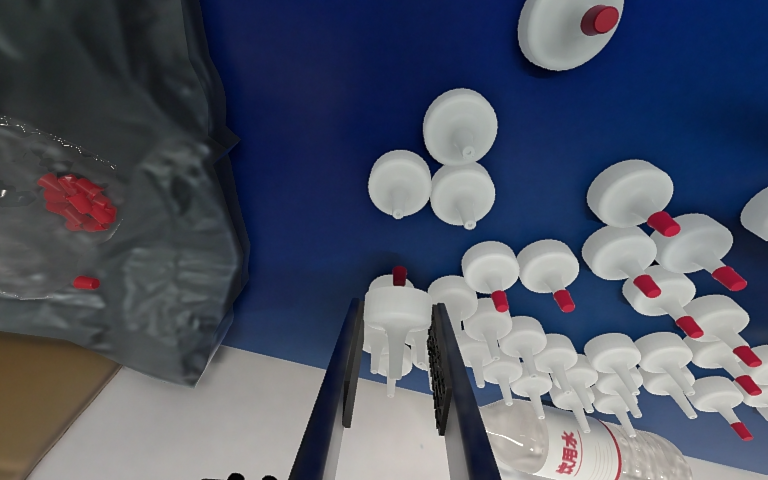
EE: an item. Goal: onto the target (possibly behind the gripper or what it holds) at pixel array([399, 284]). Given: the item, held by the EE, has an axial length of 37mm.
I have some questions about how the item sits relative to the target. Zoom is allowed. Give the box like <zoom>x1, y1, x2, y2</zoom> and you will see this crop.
<zoom>340, 230, 470, 360</zoom>
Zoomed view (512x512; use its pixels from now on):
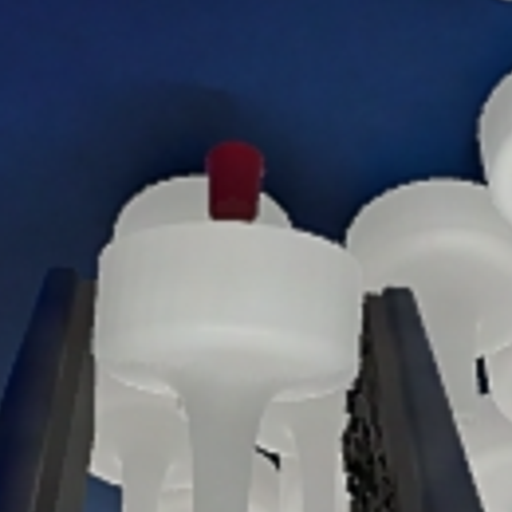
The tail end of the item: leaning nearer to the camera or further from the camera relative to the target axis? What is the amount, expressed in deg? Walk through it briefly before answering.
If it were straight, the item would be seen about 47° from end-on
It's seen about 72° from end-on
Its tail end leans 72 - 47 = 25° further from the camera, so its leading end points nearer to the camera
Final answer: 25° further
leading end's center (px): [229, 266]
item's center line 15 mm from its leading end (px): [225, 385]
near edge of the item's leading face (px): [232, 220]
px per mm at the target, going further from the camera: 5.4
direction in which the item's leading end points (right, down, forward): [0.06, -0.87, 0.48]
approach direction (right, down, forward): [0.07, -0.59, 0.81]
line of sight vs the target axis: 44°
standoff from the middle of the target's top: 9.6 mm
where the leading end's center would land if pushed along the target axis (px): [232, 213]
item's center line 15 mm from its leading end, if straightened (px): [225, 360]
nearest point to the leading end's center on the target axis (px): [230, 267]
